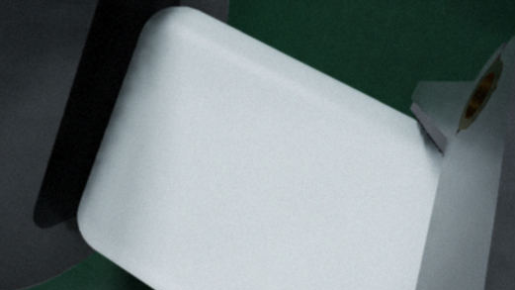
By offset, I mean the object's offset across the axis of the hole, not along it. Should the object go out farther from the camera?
No
